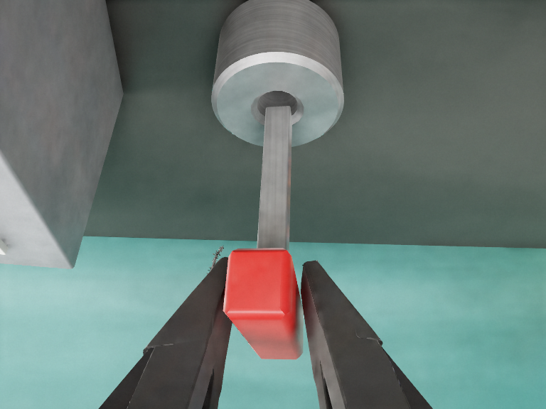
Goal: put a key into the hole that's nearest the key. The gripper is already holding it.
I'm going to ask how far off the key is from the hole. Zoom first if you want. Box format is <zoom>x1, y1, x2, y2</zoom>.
<zoom>230, 80, 360, 210</zoom>
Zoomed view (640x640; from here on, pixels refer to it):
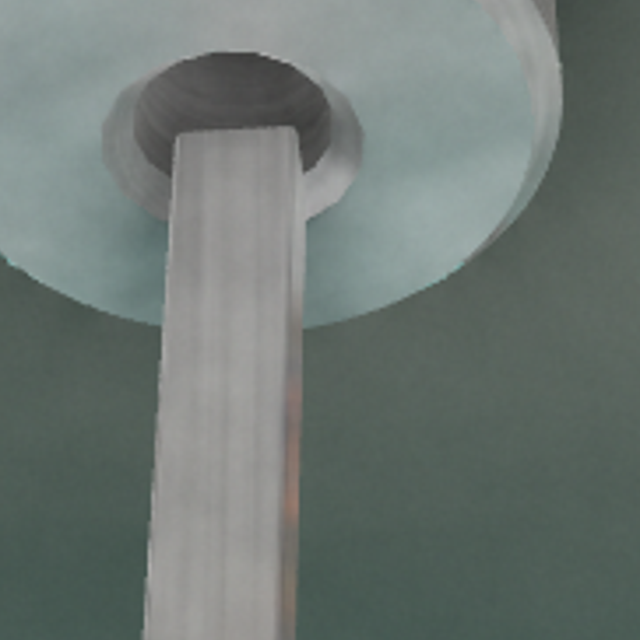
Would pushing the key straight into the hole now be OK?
Yes. It's lined up and straight, so guide it straight in.
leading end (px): (242, 164)
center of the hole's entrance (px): (232, 147)
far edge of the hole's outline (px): (230, 229)
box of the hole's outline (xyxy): [110, 57, 354, 228]
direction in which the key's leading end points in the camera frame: [0.04, -0.87, 0.50]
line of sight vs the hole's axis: 47 deg
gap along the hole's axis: 1 mm
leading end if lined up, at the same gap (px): (231, 161)
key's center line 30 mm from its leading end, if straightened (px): (233, 539)
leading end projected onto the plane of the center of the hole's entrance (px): (242, 150)
